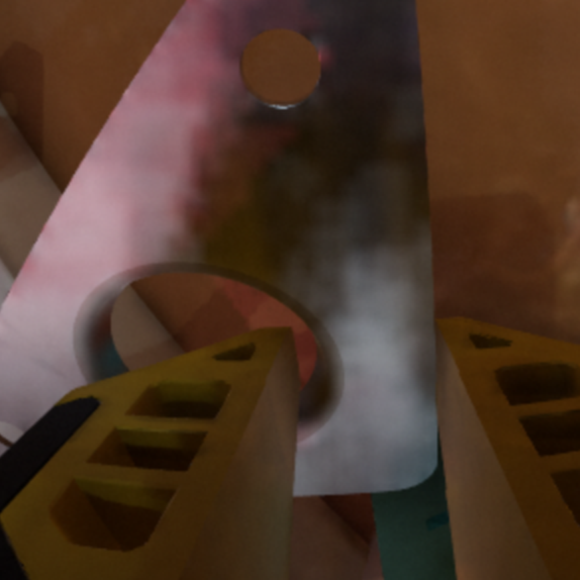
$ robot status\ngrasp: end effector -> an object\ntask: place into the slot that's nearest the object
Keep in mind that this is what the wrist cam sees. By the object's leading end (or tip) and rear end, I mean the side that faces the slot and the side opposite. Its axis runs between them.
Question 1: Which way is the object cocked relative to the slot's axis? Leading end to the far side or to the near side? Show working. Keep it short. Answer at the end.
If it were straight, the object would be seen about 41° from end-on
It's seen about 52° from end-on
Its rear end leans 52 - 41 = 11° to the far side, so its leading end points to the near side
=> near side
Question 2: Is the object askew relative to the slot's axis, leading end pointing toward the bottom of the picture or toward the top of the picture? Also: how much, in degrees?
down, 1 deg
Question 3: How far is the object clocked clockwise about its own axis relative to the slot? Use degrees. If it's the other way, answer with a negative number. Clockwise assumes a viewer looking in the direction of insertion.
-1
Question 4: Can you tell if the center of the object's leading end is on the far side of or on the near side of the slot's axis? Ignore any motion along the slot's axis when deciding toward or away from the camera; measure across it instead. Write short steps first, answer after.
Leading end at (423, 477), slot at (482, 499)
Gap along the axis ≈ 16.6 mm
Pushed straight in, it lands at (471, 495)
Its miss has a component of 11.7 px to the far side
Scale that way ≈ 3.85 px/mm
Offset = 11.7 / 3.85 = 3.0 mm
=> far side
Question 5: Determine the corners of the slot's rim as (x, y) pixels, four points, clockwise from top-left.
(425, 520), (540, 461), (544, 473), (427, 532)
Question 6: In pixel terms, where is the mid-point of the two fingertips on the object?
(363, 348)
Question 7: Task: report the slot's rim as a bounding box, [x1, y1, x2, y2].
[425, 461, 544, 532]
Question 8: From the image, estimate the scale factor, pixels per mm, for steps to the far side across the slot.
3.9
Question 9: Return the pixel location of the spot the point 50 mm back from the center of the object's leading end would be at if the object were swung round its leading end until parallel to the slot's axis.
(209, 381)
